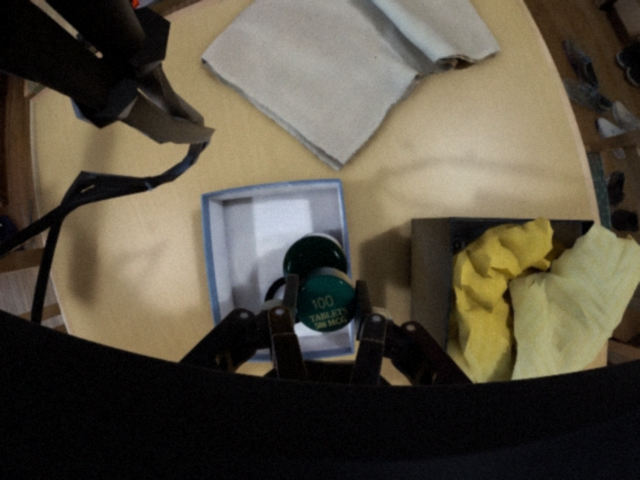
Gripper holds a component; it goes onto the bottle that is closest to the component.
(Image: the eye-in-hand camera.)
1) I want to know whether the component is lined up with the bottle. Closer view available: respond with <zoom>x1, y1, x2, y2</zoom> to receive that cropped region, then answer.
<zoom>270, 240, 420, 390</zoom>
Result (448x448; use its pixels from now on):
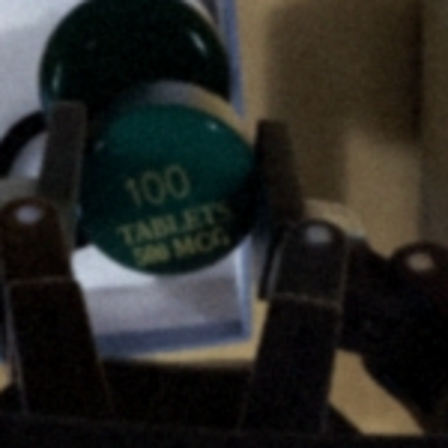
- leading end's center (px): (166, 164)
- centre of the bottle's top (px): (129, 100)
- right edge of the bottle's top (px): (197, 100)
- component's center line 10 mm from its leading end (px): (166, 182)
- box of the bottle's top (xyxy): [63, 33, 197, 165]
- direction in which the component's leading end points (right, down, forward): [0.01, -0.23, 0.97]
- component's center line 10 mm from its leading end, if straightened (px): (166, 174)
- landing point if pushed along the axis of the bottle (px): (167, 155)

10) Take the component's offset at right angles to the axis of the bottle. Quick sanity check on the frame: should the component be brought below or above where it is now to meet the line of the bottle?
Above

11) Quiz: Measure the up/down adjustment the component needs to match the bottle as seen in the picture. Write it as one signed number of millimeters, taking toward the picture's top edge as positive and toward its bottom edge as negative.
+13.1 mm

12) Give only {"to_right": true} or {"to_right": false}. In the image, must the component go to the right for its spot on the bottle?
{"to_right": false}

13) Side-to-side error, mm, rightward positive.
8.7 mm

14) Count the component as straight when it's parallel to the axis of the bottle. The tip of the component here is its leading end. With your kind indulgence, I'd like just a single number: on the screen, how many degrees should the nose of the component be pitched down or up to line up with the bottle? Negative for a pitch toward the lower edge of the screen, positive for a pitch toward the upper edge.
-10°

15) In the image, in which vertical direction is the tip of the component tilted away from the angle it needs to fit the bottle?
Up

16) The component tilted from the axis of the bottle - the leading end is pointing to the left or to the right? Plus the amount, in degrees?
1° left
